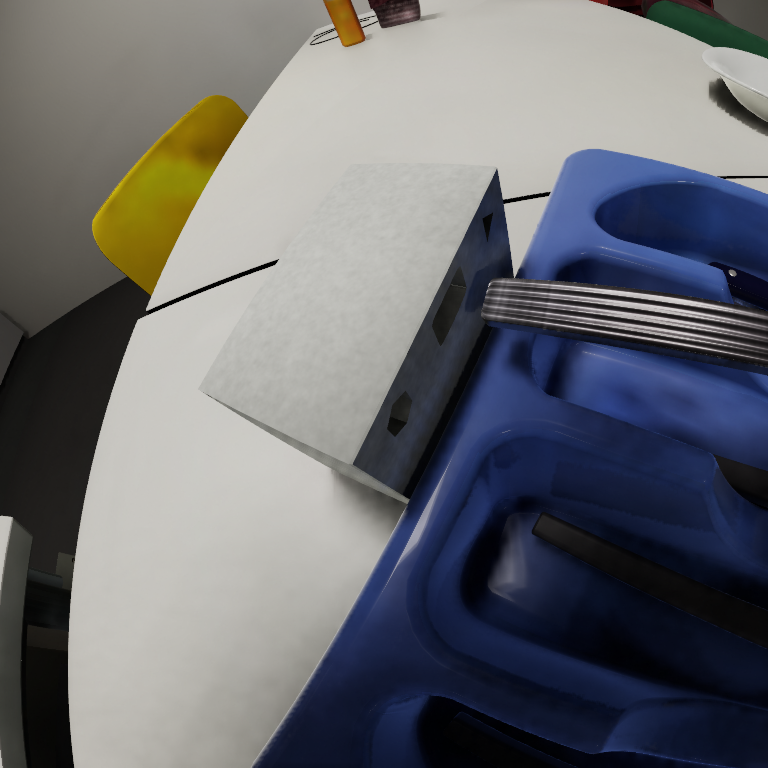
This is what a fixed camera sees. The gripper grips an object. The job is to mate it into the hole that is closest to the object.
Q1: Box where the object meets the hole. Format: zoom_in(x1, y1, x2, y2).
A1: zoom_in(400, 130, 700, 430)
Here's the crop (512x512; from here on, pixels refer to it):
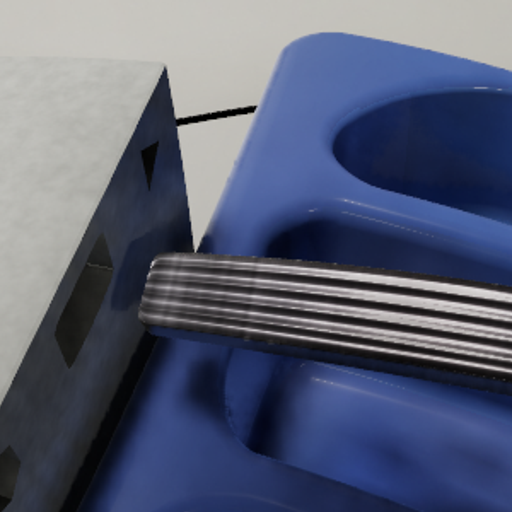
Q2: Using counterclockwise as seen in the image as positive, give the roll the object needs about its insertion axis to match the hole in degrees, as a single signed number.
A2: -10
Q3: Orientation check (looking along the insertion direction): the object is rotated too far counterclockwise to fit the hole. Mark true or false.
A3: True
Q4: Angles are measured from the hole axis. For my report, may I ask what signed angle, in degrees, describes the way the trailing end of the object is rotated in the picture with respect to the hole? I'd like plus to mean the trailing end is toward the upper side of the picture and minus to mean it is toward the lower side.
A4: +6°
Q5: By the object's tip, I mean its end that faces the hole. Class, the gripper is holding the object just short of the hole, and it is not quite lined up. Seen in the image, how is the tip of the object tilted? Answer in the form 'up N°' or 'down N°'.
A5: down 6°
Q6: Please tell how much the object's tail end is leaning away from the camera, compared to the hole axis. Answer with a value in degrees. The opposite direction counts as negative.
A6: -9
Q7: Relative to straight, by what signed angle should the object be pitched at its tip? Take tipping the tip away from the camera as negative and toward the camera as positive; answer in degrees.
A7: +9°
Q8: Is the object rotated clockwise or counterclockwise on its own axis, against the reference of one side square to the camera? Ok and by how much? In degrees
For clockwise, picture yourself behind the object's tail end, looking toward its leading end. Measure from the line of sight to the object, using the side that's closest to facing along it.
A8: Clockwise, 26°
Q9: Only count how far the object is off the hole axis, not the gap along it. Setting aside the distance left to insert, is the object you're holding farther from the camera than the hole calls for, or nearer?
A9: Farther
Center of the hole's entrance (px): (86, 300)
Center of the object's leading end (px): (150, 292)
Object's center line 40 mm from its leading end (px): (433, 328)
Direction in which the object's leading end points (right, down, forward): [-0.77, -0.18, 0.61]
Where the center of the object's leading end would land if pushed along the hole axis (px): (106, 283)
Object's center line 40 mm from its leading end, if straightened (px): (425, 361)
